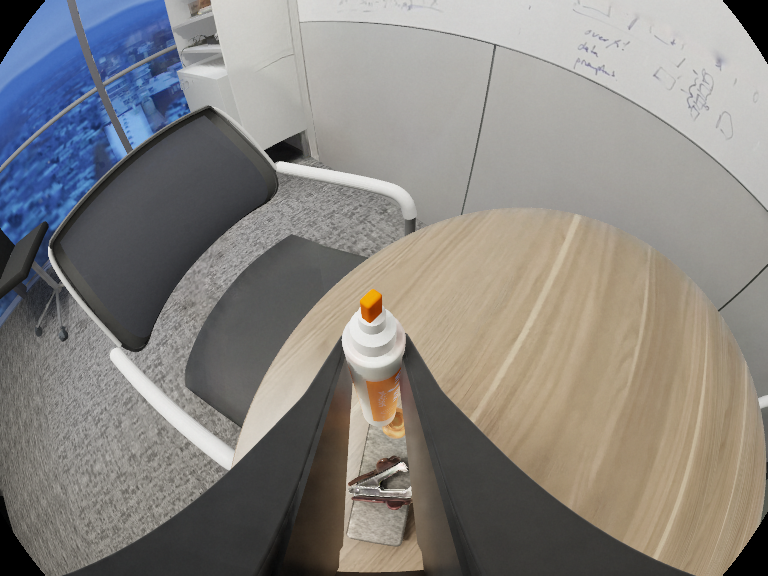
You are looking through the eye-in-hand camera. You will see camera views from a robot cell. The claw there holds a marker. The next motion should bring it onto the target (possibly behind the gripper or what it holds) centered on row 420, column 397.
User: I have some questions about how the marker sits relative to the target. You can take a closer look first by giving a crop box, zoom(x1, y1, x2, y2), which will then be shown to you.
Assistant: zoom(340, 360, 440, 460)
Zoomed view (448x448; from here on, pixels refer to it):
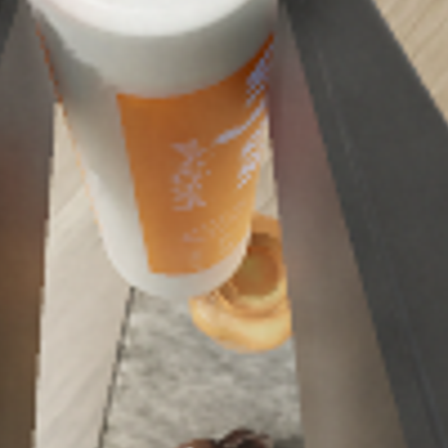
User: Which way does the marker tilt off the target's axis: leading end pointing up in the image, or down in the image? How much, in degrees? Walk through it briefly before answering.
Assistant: Leading end at [176, 230]
50 mm back along its center line: [167, 108]
If it were straight, that would be at [163, 124]
The difference has a component of 16.0 px up in the image
At about 10.85 px/mm, that's 16.0 / 10.85 = 1.5 mm
Its top leans asin(1.5 / 50) = 2° that way, so its leading end points down in the image
Answer: down, 2 degrees
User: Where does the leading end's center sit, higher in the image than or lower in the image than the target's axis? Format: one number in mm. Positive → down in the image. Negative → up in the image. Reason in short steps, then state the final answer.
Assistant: Leading end at [176, 230], target at [255, 271]
Gap along the axis ≈ 10.1 mm
Pushed straight on, it lands at [178, 244]
Its miss has a component of 27.2 px up in the image
Scale that way ≈ 7.52 px/mm
Offset = 27.2 / 7.52 = 3.6 mm
Answer: -3.6
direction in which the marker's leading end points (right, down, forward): [0.00, 0.58, 0.81]
